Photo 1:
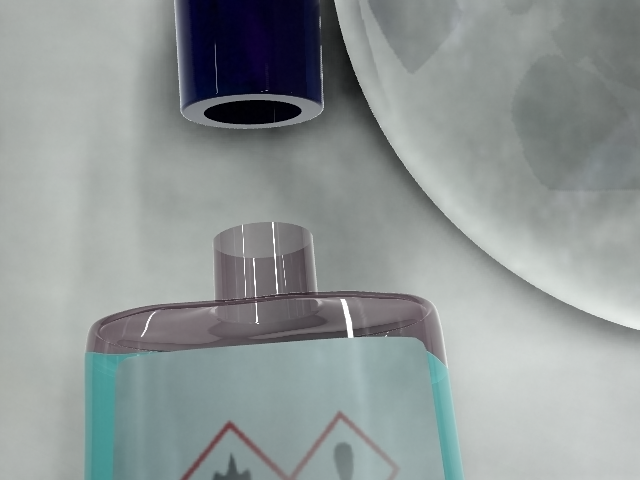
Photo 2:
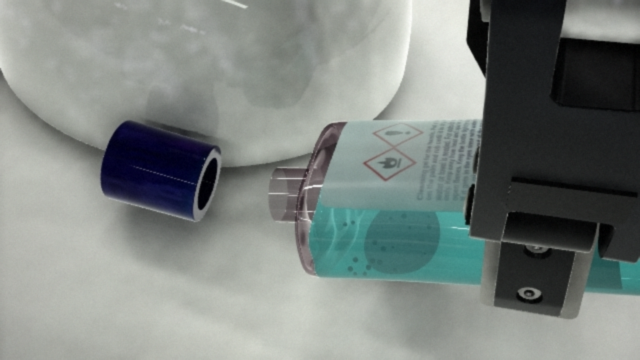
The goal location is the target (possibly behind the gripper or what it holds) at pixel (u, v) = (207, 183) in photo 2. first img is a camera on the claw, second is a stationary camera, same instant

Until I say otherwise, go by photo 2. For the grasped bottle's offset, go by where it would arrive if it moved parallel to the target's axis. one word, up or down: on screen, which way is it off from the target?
up
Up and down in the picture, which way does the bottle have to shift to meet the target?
Down
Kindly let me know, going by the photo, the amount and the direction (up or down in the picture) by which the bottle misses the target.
Up, 2.0 mm
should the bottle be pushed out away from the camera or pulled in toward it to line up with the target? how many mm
pushed out away from the camera, 1.7 mm
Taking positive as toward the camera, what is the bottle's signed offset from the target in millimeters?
+1.7 mm
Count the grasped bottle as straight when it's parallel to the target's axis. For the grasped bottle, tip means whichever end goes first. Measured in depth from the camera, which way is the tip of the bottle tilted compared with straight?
Away from the camera
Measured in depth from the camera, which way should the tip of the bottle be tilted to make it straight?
Toward the camera
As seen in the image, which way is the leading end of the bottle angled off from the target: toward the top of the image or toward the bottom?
bottom
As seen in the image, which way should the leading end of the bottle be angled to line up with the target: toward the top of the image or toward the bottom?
top
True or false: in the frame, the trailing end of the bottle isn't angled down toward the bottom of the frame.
True
